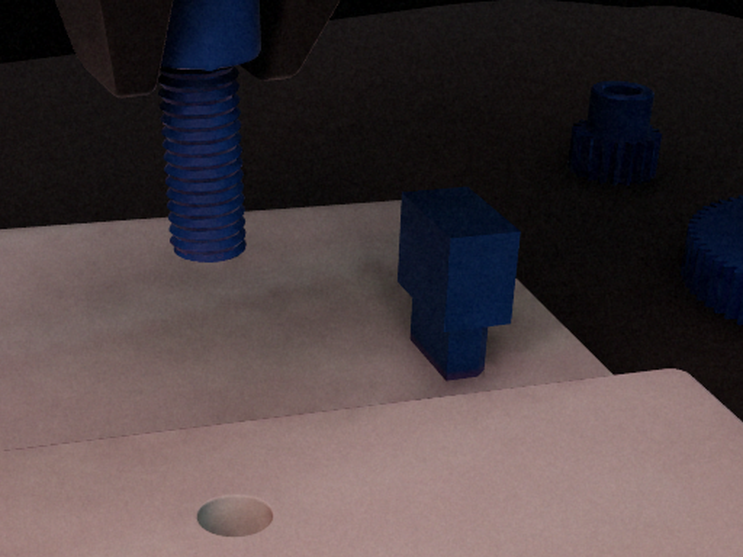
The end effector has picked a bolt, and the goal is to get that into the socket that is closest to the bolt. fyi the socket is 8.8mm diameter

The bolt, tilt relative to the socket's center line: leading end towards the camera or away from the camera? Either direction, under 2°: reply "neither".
neither
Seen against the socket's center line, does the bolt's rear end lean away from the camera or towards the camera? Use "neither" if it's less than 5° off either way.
neither
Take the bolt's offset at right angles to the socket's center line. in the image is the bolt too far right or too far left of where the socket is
too far left
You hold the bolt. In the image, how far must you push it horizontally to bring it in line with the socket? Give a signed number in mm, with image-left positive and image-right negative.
-2.0 mm
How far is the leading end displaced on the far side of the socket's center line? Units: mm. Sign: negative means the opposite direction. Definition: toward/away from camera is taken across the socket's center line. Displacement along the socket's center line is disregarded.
+1.6
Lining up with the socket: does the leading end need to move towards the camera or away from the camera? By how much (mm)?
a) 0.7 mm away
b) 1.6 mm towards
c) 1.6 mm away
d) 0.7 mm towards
b
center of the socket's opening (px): (235, 514)
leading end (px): (208, 247)
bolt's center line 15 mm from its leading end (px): (200, 107)
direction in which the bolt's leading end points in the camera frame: [-0.04, 0.81, 0.58]
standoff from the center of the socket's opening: 33.6 mm
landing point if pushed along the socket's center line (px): (218, 508)
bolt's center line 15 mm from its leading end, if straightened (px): (203, 106)
